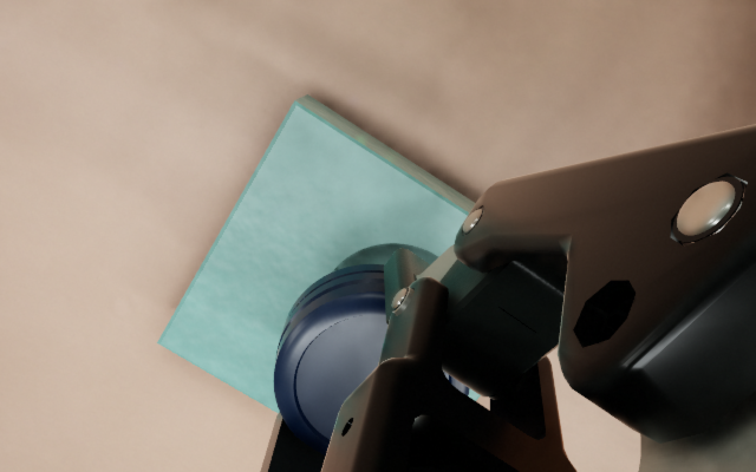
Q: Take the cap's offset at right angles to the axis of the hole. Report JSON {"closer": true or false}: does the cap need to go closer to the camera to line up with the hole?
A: {"closer": false}
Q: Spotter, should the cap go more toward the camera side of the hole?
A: No
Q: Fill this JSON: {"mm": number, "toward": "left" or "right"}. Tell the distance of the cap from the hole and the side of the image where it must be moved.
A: {"mm": 5.3, "toward": "right"}
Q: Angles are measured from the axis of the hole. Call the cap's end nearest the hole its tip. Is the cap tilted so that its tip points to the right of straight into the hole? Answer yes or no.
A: no
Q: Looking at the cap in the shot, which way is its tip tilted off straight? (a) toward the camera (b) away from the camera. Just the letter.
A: b
